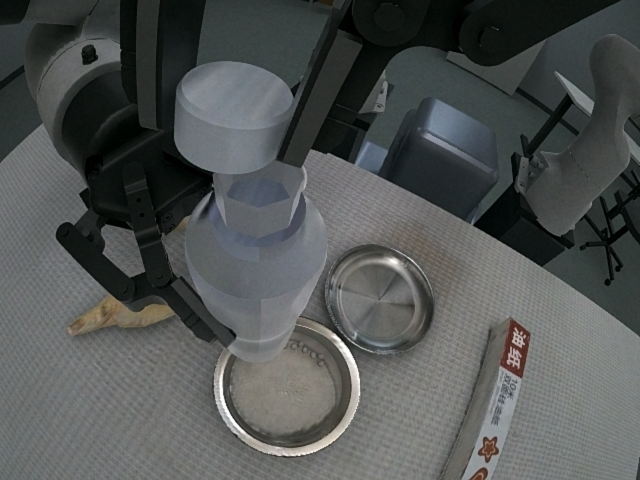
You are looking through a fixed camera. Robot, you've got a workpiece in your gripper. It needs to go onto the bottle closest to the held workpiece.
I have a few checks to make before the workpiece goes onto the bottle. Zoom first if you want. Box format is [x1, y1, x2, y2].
[130, 90, 370, 330]
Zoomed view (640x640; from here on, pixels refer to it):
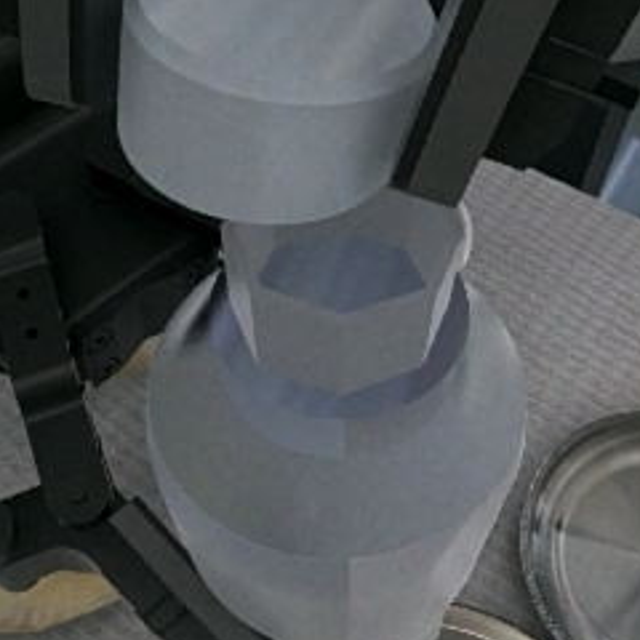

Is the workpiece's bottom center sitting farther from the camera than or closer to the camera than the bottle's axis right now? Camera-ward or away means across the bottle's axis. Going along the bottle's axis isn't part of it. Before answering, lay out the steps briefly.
Bottom at (261, 119), bottle at (342, 225)
Gap along the axis ≈ 5.7 mm
Pushed straight on, it lands at (262, 158)
Its miss has a component of 69.1 px farther from the camera
Scale that way ≈ 6.32 px/mm
Offset = 69.1 / 6.32 = 10.9 mm
=> Farther

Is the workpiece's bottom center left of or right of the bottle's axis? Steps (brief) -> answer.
Bottom at (261, 119), bottle at (342, 225)
Gap along the axis ≈ 5.7 mm
Pushed straight on, it lands at (262, 158)
Its miss has a component of 80.1 px left
Scale that way ≈ 9.09 px/mm
Offset = 80.1 / 9.09 = 8.8 mm
=> Left

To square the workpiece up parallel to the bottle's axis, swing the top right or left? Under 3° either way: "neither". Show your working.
Bottom at (261, 119)
10 mm back along its center line: (276, 45)
If it were straight, that would be at (259, 44)
The difference has a component of 17.0 px right
At about 9.89 px/mm, that's 17.0 / 9.89 = 1.7 mm
Its top leans asin(1.7 / 10) = 10° that way, so its bottom points left
=> Left
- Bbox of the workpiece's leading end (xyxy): [117, 38, 398, 225]
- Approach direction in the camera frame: [-0.19, 0.52, 0.84]
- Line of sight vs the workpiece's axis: 50°
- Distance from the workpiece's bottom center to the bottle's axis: 14.0 mm
